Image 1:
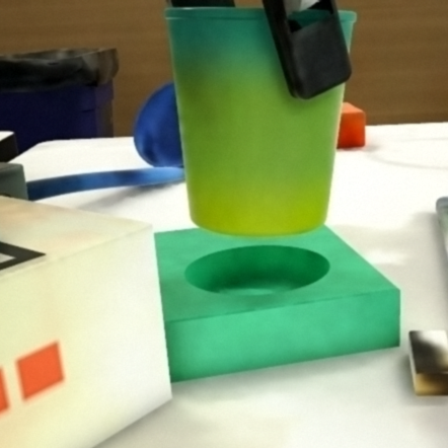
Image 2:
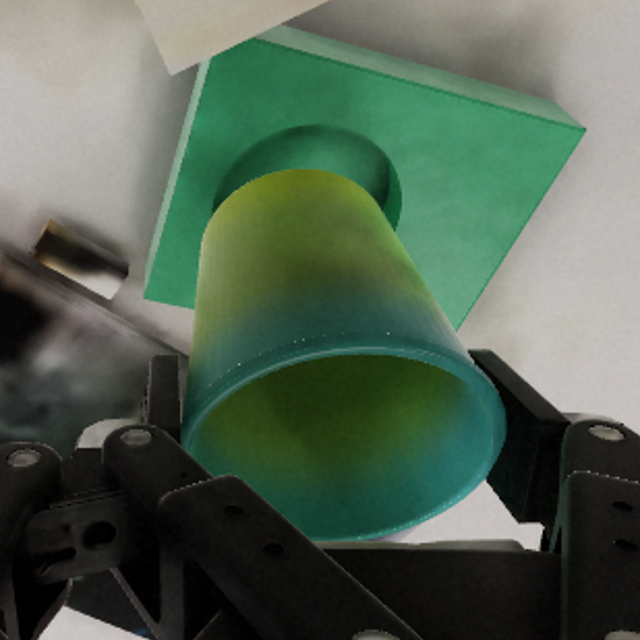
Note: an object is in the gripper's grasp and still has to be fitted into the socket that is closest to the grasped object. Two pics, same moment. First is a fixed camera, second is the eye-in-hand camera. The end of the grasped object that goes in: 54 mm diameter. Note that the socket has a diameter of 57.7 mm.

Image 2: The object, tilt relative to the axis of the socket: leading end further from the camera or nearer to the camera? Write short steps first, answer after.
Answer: If it were straight, the object would be seen about 32° from end-on
It's seen about 37° from end-on
Its tail end leans 37 - 32 = 5° further from the camera, so its leading end points nearer to the camera
=> nearer
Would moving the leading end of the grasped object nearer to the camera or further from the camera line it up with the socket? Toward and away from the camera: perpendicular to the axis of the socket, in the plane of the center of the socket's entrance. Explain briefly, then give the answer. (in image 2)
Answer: Image 2: leading end at (291,246), socket at (305,215)
Image 1: leading end at (258,221), socket at (257,268)
Let g be the gap along the axis, d the offset away from image 2's camera, and s the offset to the right in image 2
s ≈ -6.1 mm
In image 2 it looks 7.0 mm out along the axis: 0.5 g + 0.87 d + 0.02 s = 7.0
In image 1 it looks 17.3 mm out along the axis: 0.94 g + 0.24 d + 0.24 s = 17.3
Solving: g = 20.9 mm, d = -3.9 mm
=> further
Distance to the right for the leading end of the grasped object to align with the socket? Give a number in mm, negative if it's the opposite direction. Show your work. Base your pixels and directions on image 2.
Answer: Leading end at (291,246), socket at (305,215)
Gap along the axis ≈ 20.9 mm
Pushed straight in, it lands at (283,211)
Its miss has a component of 20.4 px to the left
Scale that way ≈ 3.34 px/mm
Offset = 20.4 / 3.34 = 6.1 mm
=> 6.1
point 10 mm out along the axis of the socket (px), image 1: (255,244)
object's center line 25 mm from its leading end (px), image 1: (259,155)
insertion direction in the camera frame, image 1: [0.05, 0.93, 0.36]
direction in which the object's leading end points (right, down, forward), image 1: [-0.02, 0.95, 0.32]
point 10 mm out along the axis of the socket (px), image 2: (310,232)
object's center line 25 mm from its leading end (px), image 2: (303,303)
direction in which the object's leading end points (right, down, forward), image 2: [0.00, -0.69, 0.73]
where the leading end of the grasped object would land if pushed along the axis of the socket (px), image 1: (261,273)
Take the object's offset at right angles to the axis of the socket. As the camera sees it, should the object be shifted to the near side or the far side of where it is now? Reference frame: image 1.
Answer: the far side
